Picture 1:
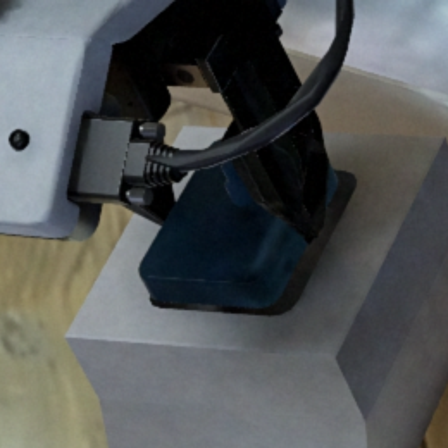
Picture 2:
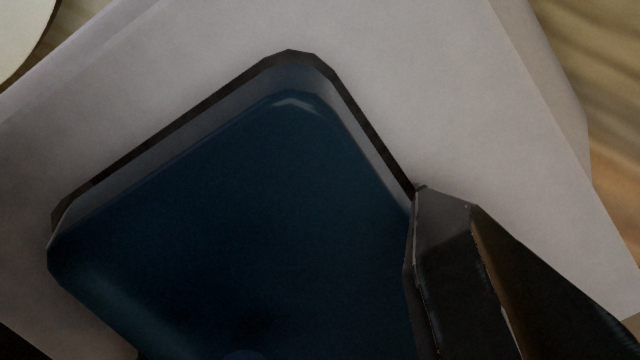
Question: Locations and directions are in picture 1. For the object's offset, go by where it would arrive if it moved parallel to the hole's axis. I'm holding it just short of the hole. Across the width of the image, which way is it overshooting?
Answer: To the left.
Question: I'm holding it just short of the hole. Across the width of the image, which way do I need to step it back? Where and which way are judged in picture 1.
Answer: To the right.
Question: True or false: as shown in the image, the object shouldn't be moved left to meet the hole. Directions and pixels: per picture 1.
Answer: True
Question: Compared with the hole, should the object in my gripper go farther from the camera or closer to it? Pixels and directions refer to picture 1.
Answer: It should go farther from the camera.
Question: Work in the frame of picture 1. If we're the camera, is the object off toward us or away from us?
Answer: toward us
